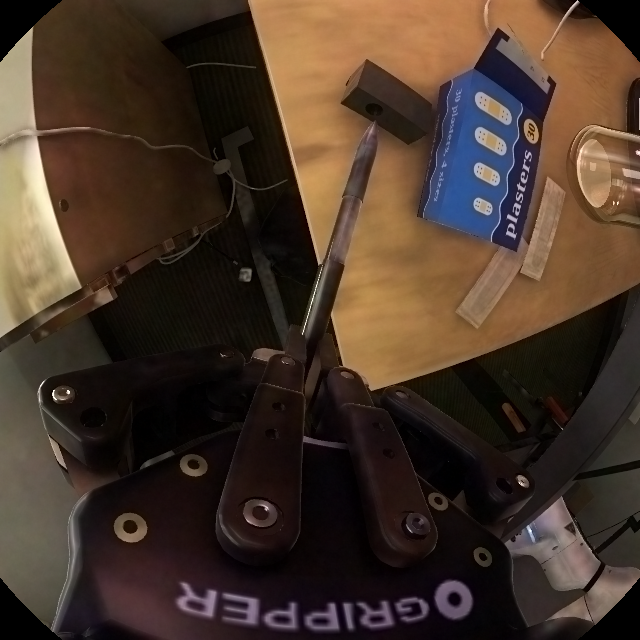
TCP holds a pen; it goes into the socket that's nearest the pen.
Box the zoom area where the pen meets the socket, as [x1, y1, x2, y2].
[340, 70, 440, 170]
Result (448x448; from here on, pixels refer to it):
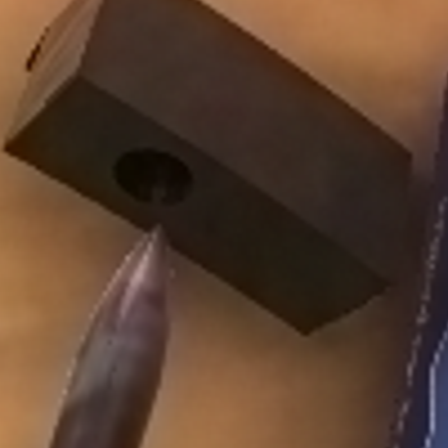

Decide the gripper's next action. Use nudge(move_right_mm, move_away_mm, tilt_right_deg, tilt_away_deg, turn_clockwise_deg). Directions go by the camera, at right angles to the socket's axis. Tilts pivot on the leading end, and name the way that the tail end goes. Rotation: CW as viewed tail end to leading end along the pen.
nudge(-2.2, -0.2, 1, -4, 0)

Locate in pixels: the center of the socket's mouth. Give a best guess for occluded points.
(153,177)

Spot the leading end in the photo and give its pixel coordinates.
(159,228)

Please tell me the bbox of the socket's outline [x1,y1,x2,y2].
[113, 149, 194, 205]

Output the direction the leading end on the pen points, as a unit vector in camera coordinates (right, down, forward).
[0.28, -0.96, -0.03]

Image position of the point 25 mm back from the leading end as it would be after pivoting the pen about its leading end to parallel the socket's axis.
(120,380)

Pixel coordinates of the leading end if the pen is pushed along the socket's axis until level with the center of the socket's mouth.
(171,183)

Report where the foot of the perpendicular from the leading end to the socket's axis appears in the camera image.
(141,223)
